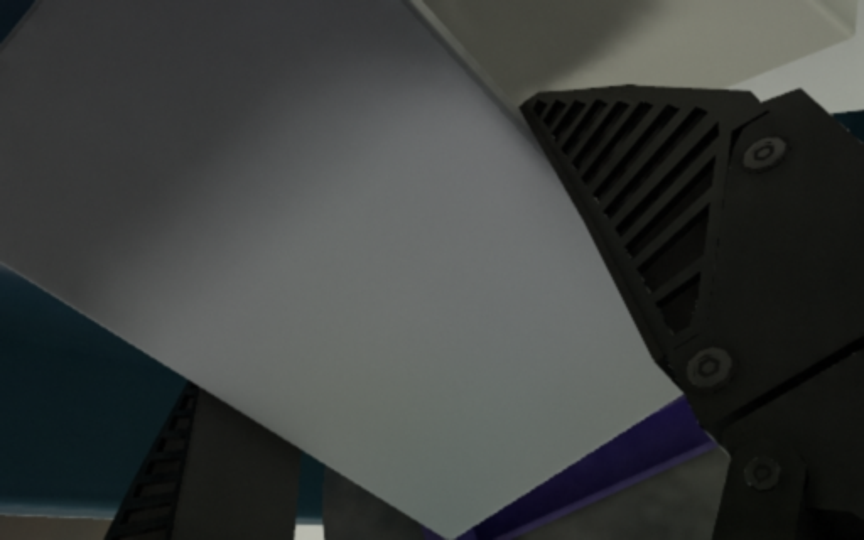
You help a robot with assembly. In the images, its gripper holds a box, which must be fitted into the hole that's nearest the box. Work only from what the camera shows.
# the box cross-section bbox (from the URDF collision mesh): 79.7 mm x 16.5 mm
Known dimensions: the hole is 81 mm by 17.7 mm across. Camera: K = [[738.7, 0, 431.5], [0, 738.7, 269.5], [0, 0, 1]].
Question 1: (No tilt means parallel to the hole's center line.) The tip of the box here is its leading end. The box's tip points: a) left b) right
b
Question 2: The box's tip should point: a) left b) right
a
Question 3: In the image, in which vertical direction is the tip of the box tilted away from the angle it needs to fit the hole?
Down
